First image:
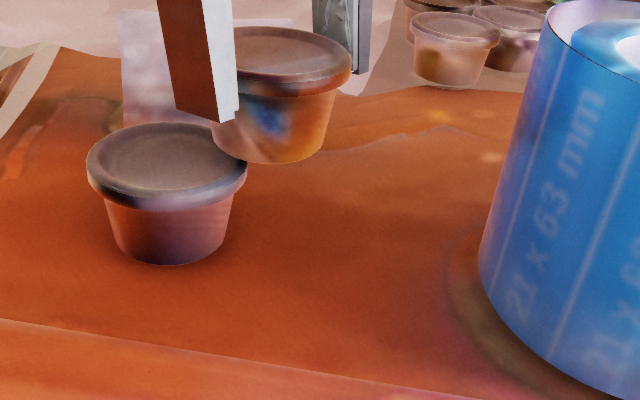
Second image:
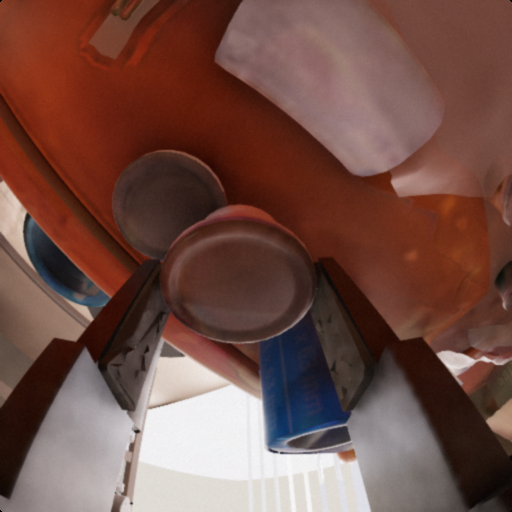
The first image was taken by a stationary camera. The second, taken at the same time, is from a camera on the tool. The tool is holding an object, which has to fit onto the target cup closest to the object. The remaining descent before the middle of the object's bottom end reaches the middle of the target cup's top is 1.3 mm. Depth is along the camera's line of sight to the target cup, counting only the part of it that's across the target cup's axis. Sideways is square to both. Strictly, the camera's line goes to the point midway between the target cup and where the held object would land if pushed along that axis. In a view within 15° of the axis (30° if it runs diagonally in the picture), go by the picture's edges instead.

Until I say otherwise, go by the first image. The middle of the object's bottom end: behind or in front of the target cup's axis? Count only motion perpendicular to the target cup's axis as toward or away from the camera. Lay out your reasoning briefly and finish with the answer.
The first image: leading end at (268,139), target cup at (168,154)
The second image: leading end at (239,245), target cup at (165,213)
Let g be the gap along the axis, d the offset away from the first image's camera, and s the offset to the right in the first image
s ≈ 26.2 mm
In the first image it looks 3.6 mm out along the axis: 0.88 g + 0.48 d - 0.04 s = 3.6
In the second image it looks -5.4 mm out along the axis: 0.49 g - 0.87 d + 0.01 s = -5.4
Solving: g = 1.3 mm, d = 7.3 mm
Answer: behind
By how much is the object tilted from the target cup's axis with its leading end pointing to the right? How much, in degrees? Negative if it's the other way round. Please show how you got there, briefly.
Leading end at (268,139)
20 mm back along its center line: (271,70)
If it were straight, that would be at (272,71)
The difference has a component of 0.9 px to the left
At about 3.86 px/mm, that's 0.9 / 3.86 = 0.2 mm
Its tail end leans asin(0.2 / 20) = 1° that way, so its leading end points to the right
Answer: 1
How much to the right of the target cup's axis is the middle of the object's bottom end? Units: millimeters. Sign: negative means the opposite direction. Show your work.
Leading end at (268,139), target cup at (168,154)
Gap along the axis ≈ 1.3 mm
Pushed straight on, it lands at (267,144)
Its miss has a component of 98.8 px to the right
Scale that way ≈ 3.77 px/mm
Offset = 98.8 / 3.77 = 26.2 mm
Answer: 26.2
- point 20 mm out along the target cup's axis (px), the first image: (166,82)
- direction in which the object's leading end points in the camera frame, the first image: [-0.08, 0.85, 0.52]
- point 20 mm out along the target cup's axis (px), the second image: (144,245)
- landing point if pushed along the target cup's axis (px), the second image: (239,243)
